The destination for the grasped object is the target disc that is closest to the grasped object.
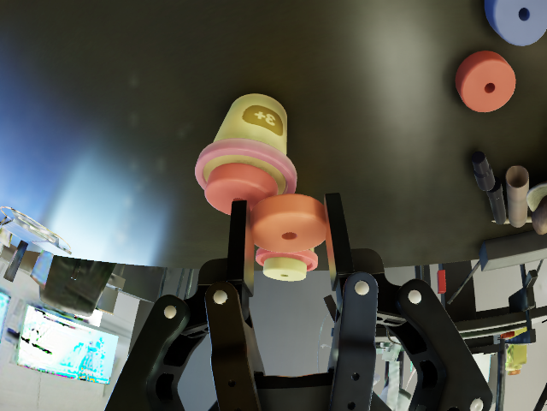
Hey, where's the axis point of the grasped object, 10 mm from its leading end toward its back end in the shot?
(289, 234)
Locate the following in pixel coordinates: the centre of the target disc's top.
(239, 202)
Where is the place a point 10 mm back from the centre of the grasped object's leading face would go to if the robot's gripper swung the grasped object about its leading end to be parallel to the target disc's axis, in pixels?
(286, 235)
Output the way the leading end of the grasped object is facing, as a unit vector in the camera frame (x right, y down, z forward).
[-0.01, -0.82, 0.58]
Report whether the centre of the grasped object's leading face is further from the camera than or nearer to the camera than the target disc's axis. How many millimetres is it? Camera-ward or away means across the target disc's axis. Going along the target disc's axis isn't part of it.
Nearer, 5.0 mm
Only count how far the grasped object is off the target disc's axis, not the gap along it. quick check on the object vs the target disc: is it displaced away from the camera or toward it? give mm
toward the camera, 5.0 mm
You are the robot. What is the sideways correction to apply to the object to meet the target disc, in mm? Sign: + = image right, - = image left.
-24.7 mm
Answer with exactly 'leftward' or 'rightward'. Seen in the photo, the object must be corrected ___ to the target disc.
leftward
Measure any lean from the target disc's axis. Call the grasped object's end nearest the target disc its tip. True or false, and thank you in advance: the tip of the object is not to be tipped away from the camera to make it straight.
True
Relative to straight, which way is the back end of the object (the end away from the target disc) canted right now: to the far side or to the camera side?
Camera side
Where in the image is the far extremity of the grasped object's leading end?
(282, 235)
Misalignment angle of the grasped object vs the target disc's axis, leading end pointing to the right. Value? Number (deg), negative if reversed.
-7
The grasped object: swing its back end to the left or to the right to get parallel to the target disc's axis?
Left
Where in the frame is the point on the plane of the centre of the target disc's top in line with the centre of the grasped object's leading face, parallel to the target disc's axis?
(289, 205)
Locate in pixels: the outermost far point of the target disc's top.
(239, 218)
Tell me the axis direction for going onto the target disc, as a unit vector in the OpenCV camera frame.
[0.13, -0.86, 0.50]
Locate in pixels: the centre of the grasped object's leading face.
(288, 216)
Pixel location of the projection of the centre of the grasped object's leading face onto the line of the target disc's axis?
(237, 212)
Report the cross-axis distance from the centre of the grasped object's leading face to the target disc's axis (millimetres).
25.2 mm
